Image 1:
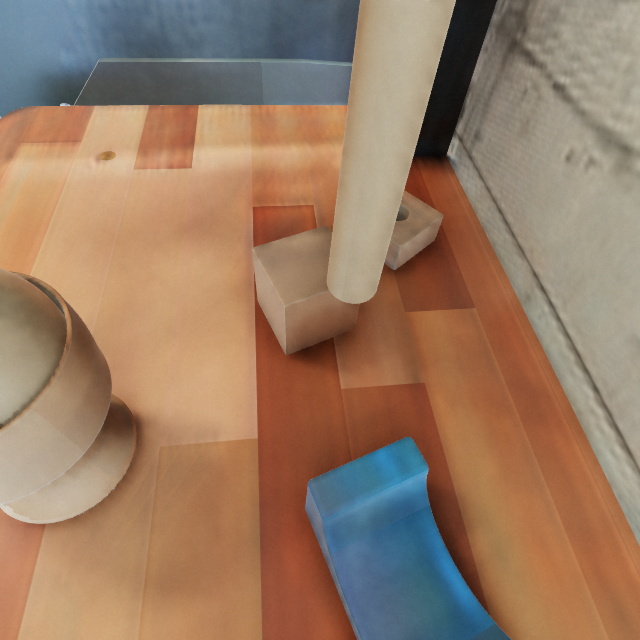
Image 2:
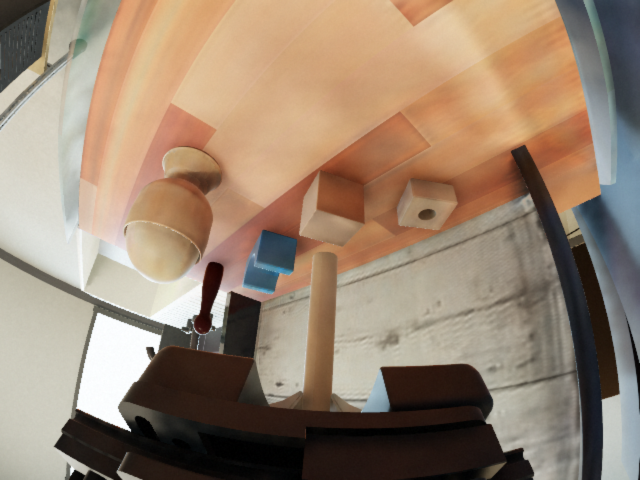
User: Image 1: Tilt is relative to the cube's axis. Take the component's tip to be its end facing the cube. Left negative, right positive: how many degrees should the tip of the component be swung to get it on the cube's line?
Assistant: 2°
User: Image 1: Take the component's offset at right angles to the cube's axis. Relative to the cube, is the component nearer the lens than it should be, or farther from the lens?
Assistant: Nearer
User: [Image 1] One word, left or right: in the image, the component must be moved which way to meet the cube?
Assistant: left
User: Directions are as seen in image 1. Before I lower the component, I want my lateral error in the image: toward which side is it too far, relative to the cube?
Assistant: The right.
